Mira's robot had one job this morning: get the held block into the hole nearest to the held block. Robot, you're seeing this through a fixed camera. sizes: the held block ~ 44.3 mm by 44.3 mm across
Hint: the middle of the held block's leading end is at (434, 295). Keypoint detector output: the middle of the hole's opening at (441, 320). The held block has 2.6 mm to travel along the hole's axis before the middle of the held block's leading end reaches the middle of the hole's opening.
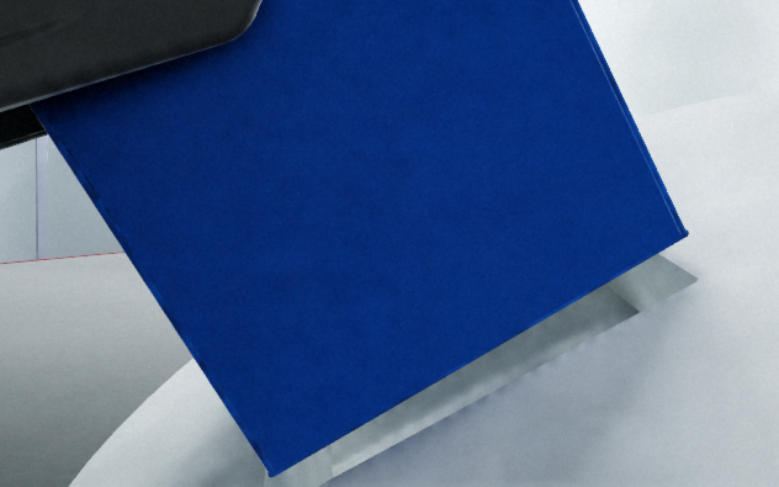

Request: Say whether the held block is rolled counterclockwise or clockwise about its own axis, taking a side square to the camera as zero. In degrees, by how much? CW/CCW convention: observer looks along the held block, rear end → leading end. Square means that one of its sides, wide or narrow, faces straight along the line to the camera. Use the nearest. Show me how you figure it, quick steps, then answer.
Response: Across its leading end, its midline runs from (267, 392) to (599, 200)
Square to the camera, that would run from (267, 389) to (603, 201)
So it's rolled about 3° counterclockwise
Answer: Counterclockwise, 3°
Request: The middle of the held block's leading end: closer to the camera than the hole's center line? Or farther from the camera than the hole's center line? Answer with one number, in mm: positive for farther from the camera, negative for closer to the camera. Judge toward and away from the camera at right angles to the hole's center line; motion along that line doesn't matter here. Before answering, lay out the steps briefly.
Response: Leading end at (434, 295), hole at (441, 320)
Gap along the axis ≈ 2.6 mm
Pushed straight in, it lands at (445, 314)
Its miss has a component of 2.6 px farther from the camera
Scale that way ≈ 3.02 px/mm
Offset = 2.6 / 3.02 = 0.9 mm
Answer: 0.9
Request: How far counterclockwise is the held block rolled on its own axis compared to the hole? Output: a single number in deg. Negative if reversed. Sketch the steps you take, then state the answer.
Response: Across its leading end, its midline runs from (267, 392) to (599, 200)
Matched to the hole, that would run from (268, 387) to (604, 202)
So it's rolled about 4° counterclockwise
Answer: 4
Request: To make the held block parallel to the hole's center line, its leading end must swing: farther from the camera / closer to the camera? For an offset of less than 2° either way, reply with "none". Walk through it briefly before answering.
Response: If it were straight, the held block would be seen about 71° from end-on
It's seen about 72° from end-on
Its rear end leans 72 - 71 = 1° farther from the camera, so its leading end points closer to the camera
Answer: none
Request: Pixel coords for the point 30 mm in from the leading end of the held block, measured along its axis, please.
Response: (304, 63)
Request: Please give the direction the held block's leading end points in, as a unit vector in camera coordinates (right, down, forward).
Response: [0.48, 0.85, 0.23]
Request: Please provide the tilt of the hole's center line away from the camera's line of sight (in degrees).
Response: 70°
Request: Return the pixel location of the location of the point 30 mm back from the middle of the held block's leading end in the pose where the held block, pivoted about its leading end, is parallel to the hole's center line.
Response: (305, 62)
